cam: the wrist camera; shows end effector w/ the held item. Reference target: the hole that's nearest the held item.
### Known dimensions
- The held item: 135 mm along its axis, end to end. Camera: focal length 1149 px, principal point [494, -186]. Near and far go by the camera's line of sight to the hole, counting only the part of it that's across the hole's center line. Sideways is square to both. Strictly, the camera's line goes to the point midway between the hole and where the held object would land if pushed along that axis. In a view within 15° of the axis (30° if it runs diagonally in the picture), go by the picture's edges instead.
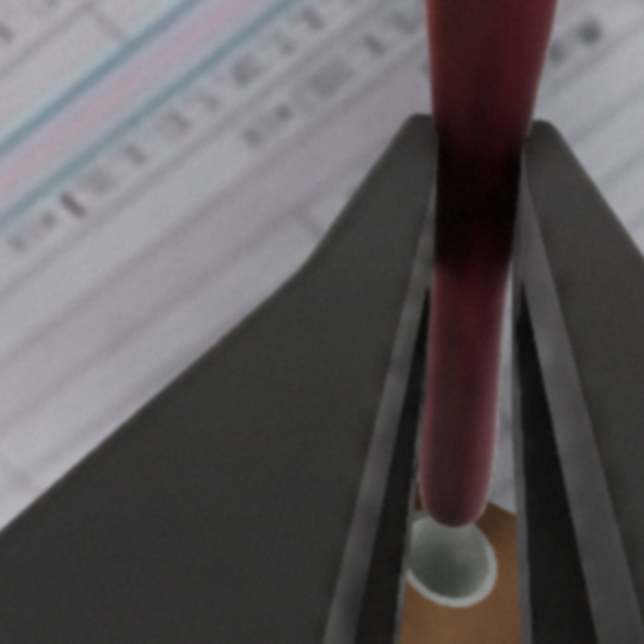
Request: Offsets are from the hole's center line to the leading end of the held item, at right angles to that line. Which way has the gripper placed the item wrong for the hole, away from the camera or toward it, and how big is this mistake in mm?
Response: Away from the camera, 4.1 mm.
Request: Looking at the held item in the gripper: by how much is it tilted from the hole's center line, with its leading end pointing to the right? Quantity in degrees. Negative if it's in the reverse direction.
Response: 16
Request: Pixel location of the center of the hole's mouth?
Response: [446, 556]
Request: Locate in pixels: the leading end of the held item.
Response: [452, 511]
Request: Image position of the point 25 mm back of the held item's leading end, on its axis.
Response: [462, 383]
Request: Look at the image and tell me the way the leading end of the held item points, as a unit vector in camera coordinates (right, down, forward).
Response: [-0.06, 0.86, 0.50]
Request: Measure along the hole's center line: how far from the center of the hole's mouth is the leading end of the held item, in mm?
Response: 0.9 mm
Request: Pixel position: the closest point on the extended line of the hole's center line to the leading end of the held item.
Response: [449, 552]
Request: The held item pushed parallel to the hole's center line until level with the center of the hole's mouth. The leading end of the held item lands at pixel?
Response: [450, 515]
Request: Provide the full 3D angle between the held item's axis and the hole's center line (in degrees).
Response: 19°
